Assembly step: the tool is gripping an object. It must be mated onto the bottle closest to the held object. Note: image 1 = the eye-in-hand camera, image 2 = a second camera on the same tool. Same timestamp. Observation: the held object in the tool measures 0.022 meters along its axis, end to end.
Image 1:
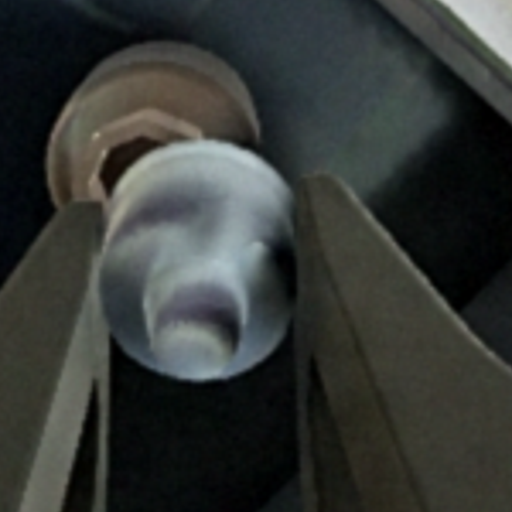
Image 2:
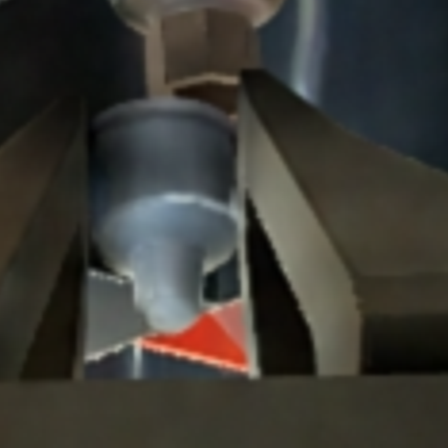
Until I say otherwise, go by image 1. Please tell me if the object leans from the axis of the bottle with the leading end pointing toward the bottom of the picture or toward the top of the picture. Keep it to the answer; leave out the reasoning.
Up
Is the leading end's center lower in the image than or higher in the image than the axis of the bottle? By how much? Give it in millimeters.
2.6 mm lower
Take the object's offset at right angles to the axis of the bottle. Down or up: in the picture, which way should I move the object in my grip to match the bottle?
up
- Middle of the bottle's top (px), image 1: [142, 189]
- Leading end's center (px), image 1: [203, 232]
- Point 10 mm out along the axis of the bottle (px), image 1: [133, 211]
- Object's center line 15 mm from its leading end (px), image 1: [199, 306]
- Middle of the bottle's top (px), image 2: [207, 101]
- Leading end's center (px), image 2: [159, 140]
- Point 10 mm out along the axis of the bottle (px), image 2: [213, 184]
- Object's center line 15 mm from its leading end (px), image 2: [165, 262]
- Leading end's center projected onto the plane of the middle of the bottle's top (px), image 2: [156, 92]
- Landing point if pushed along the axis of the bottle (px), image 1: [205, 219]
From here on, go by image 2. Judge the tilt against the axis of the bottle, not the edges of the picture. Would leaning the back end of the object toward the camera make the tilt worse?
Yes
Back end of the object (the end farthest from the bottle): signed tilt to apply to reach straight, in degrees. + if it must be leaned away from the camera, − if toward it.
10°
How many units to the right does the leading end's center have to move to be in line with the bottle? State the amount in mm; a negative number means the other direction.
5.4
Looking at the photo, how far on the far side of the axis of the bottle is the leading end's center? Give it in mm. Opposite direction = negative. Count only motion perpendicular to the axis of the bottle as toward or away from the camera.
-2.9
